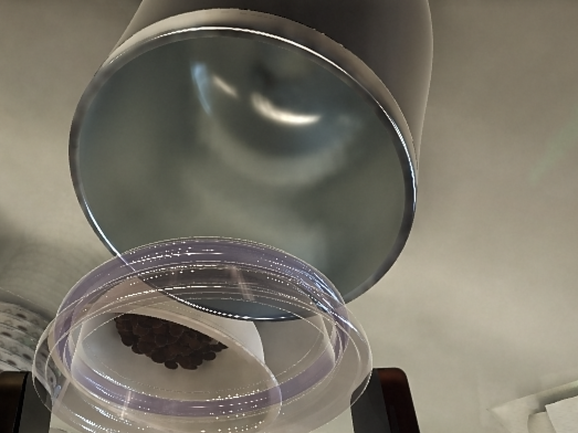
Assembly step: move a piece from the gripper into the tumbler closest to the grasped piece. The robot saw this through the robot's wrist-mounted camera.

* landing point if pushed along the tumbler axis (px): x=217, y=292

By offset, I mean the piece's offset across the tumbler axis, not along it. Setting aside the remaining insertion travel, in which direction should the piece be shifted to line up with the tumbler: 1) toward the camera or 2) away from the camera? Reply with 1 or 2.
1
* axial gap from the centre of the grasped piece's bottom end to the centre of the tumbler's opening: 14.9 mm
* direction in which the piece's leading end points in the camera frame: [-0.05, -0.80, 0.60]
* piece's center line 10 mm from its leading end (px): x=204, y=367
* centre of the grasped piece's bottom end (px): x=203, y=334
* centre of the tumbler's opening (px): x=231, y=214

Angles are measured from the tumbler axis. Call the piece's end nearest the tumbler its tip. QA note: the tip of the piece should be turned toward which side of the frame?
Right
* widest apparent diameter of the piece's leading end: 273 px
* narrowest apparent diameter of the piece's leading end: 162 px
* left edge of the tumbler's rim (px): x=75, y=160
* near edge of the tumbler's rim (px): x=284, y=47
